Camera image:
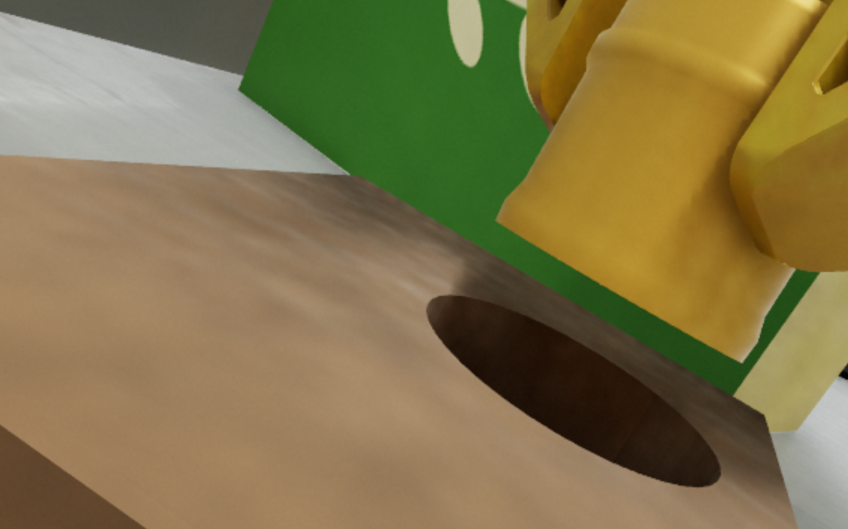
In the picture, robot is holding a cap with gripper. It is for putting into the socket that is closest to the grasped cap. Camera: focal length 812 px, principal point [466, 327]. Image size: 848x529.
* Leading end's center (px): [616, 289]
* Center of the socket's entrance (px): [573, 381]
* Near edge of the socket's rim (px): [547, 427]
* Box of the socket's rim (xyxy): [426, 295, 720, 486]
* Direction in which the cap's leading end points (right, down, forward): [-0.49, 0.86, 0.15]
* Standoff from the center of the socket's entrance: 10.0 mm
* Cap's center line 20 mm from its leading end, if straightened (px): [706, 139]
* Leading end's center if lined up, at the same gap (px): [619, 305]

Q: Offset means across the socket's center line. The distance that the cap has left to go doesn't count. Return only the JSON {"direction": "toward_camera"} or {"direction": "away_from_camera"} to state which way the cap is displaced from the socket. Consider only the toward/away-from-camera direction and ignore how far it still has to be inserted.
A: {"direction": "away_from_camera"}

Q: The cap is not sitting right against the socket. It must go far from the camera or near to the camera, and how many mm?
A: Near to the camera, by 9.4 mm.

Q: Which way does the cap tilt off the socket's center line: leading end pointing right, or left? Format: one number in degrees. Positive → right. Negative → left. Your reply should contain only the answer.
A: 0

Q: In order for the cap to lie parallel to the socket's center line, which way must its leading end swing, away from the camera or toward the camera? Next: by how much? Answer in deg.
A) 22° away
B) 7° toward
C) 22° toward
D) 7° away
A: D
